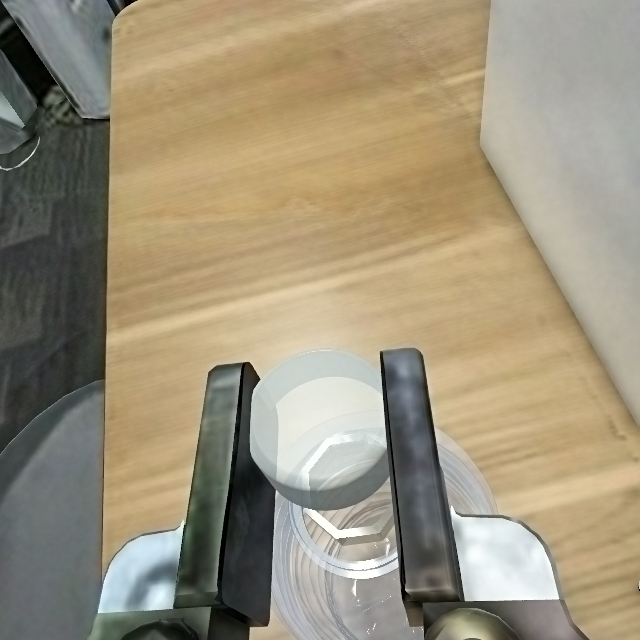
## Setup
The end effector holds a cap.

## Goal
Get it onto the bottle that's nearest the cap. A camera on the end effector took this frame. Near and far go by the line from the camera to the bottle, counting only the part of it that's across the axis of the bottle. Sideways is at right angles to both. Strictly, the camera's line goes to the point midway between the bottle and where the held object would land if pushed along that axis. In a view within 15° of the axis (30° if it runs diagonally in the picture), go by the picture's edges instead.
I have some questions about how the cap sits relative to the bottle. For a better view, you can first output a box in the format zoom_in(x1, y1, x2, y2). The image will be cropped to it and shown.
zoom_in(180, 370, 430, 620)
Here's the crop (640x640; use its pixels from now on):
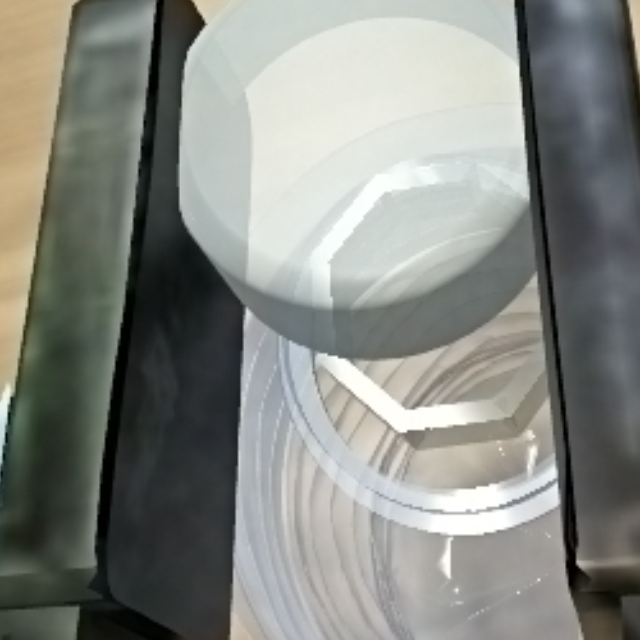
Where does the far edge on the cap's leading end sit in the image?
x=311, y=37
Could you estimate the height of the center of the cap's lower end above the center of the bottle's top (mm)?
11 mm
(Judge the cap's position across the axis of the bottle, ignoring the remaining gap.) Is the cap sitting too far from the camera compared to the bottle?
Yes
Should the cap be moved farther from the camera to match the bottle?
No
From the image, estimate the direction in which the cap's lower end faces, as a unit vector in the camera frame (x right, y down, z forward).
[0.18, 0.59, 0.79]
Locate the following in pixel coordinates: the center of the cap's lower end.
x=381, y=175
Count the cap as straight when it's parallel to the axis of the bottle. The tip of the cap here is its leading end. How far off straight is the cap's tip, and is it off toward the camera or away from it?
4°, toward the camera
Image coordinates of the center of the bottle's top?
x=438, y=290
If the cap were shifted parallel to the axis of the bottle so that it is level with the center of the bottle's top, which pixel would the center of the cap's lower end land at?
x=404, y=222
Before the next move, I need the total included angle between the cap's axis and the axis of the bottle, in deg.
5°
